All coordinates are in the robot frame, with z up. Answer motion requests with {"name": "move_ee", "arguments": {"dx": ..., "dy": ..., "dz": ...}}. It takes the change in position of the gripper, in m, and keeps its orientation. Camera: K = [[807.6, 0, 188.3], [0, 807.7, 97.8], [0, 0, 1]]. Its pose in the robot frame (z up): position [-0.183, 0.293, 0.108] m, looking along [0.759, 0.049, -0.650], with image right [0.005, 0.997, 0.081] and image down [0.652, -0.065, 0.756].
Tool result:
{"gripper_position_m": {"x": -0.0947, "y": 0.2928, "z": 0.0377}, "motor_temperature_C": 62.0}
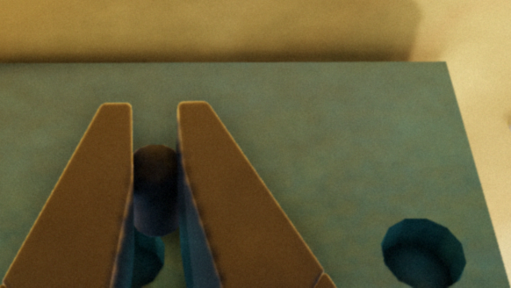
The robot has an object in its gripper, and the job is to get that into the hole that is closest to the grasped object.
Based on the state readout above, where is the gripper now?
{"x": -0.0947, "y": 0.2928, "z": 0.0377}
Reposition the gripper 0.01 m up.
{"name": "move_ee", "arguments": {"dx": 0.0000, "dy": 0.0000, "dz": 0.0100}}
